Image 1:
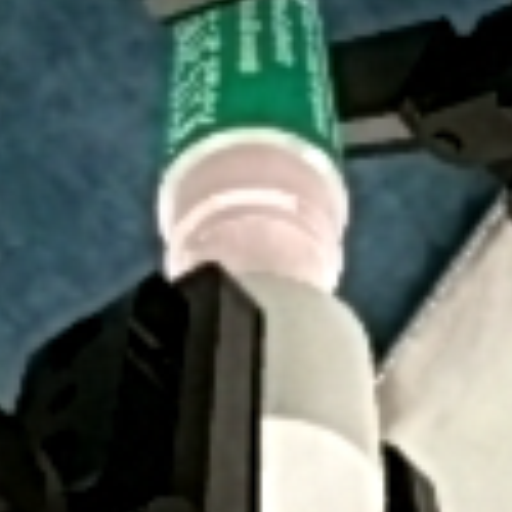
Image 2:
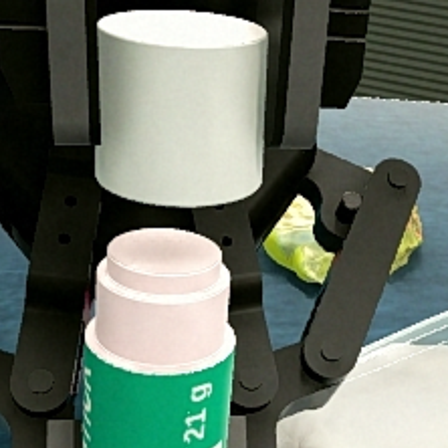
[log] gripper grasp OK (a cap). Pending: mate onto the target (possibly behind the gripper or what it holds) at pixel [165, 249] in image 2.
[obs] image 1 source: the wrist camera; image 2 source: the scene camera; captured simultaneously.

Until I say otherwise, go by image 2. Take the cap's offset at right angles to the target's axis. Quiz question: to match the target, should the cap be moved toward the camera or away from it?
Away from it
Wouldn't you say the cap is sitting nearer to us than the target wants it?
Yes
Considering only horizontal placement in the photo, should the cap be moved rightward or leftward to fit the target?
It should be moved leftward.
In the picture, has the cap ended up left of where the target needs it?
No
